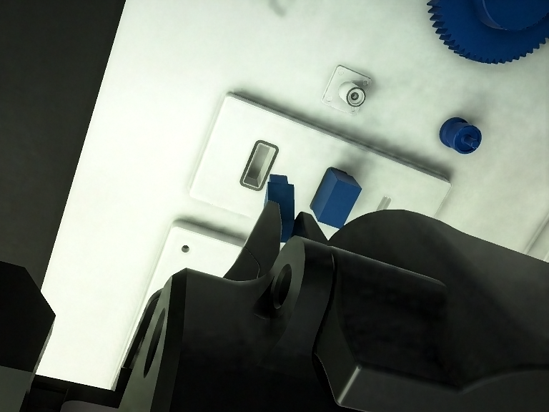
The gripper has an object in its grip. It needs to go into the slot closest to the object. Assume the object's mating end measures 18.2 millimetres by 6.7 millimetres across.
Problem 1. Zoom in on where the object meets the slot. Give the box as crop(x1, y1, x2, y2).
crop(210, 130, 320, 240)
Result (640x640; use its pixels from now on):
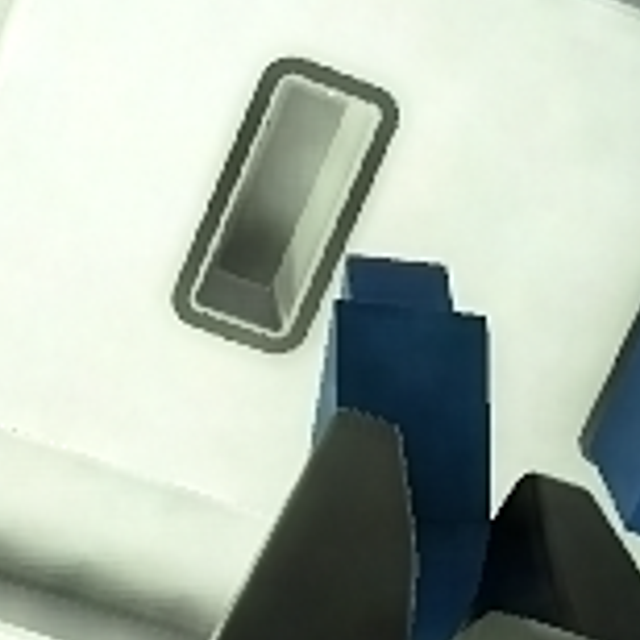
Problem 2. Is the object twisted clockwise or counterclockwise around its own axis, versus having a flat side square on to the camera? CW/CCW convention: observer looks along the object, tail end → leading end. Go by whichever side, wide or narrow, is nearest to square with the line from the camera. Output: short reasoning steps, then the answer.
Across its leading end, its midline runs from [327, 373] to [425, 383]
Square to the camera, that would run from [327, 385] to [425, 372]
So it's rolled about 15° clockwise
Answer: Clockwise
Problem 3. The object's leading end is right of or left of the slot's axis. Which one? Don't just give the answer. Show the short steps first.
Leading end at [376, 378], slot at [284, 208]
Gap along the axis ≈ 33.6 mm
Pushed straight in, it lands at [327, 221]
Its miss has a component of 37.5 px right
Scale that way ≈ 12.82 px/mm
Offset = 37.5 / 12.82 = 2.9 mm
Answer: Right
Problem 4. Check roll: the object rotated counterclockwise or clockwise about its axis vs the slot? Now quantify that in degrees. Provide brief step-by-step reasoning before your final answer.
Across its leading end, its midline runs from [327, 373] to [425, 383]
Matched to the slot, that would run from [330, 362] to [421, 394]
So it's rolled about 15° counterclockwise
Answer: Counterclockwise, 15 degrees
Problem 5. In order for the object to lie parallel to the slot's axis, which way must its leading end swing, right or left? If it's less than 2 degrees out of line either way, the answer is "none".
Left
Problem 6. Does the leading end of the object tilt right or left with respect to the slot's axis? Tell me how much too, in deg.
Right, 5 degrees
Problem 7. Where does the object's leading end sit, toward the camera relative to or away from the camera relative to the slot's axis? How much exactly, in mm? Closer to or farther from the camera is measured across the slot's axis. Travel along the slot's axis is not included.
Away, 2.0 mm
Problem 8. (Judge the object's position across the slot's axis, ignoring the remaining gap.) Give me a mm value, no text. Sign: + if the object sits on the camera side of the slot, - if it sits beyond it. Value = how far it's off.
-2.0
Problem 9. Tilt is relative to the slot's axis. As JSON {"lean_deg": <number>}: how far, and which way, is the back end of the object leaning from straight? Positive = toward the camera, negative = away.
{"lean_deg": -6}
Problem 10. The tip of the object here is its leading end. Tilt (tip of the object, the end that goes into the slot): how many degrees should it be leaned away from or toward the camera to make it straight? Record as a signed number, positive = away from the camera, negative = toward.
6°
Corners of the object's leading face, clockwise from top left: [346, 253], [446, 264], [404, 498], [308, 488]
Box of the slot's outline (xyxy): [193, 77, 377, 334]
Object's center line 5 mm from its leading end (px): [380, 415]
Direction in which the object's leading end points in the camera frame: [-0.06, -0.50, 0.87]
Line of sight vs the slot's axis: 19 degrees
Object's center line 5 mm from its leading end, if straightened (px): [384, 406]
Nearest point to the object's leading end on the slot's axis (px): [326, 364]
